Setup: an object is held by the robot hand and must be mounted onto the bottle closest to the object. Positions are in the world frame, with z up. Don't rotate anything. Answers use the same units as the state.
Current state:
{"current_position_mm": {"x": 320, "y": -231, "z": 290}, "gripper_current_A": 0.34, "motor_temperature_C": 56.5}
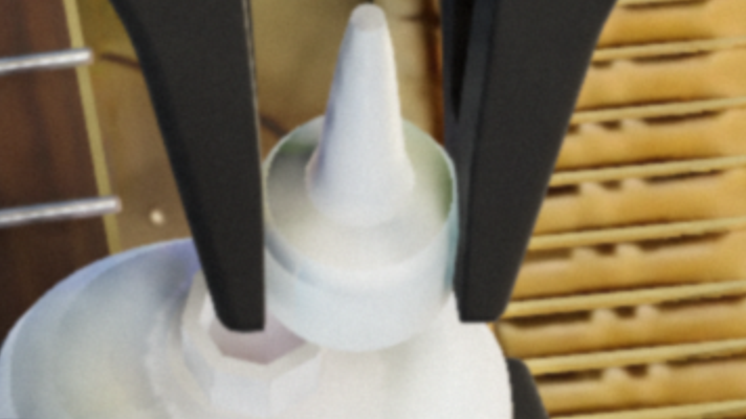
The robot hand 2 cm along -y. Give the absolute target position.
{"x": 320, "y": -251, "z": 290}
